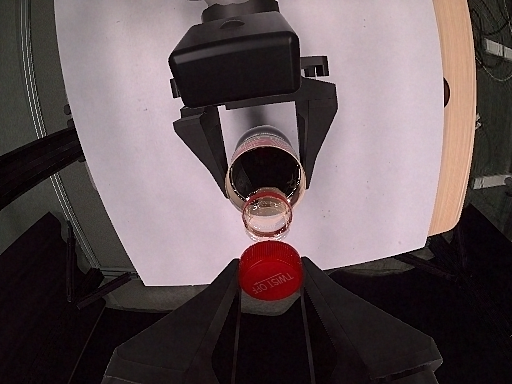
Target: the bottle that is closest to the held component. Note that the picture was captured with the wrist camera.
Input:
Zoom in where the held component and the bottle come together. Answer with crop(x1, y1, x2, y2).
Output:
crop(210, 210, 320, 320)
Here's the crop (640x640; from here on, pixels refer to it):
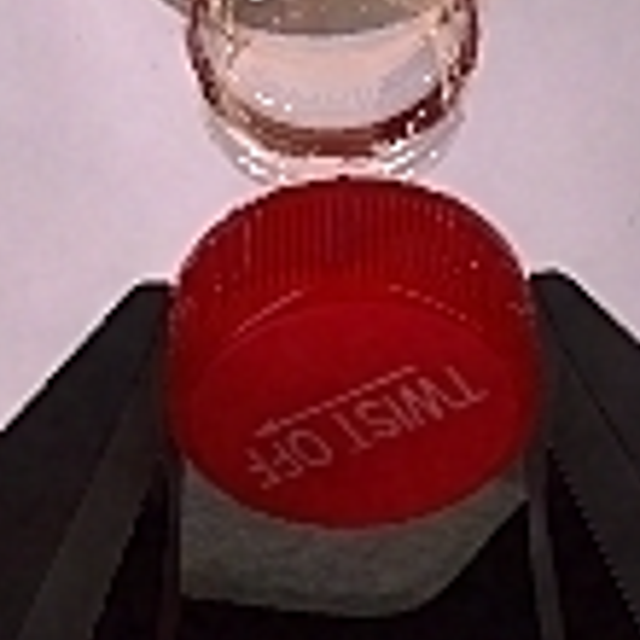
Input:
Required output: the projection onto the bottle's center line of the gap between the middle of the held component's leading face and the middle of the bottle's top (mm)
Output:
24.7 mm
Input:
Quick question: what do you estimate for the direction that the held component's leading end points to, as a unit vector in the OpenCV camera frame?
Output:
[0.02, -0.43, 0.90]
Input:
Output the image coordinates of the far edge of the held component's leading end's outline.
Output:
[356, 433]
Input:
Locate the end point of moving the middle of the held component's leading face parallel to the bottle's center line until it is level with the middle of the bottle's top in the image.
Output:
[341, 143]
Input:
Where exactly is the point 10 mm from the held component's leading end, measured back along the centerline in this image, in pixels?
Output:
[353, 398]
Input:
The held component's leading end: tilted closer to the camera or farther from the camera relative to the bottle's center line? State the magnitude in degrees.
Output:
0°
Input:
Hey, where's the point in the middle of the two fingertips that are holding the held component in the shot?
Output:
[350, 335]
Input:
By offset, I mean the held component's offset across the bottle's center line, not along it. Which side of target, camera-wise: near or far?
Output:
Far.
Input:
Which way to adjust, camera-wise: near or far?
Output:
Near.
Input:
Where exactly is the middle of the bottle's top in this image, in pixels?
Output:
[336, 106]
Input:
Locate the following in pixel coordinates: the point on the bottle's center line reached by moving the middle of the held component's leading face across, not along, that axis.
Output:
[345, 274]
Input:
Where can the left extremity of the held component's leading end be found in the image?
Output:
[172, 319]
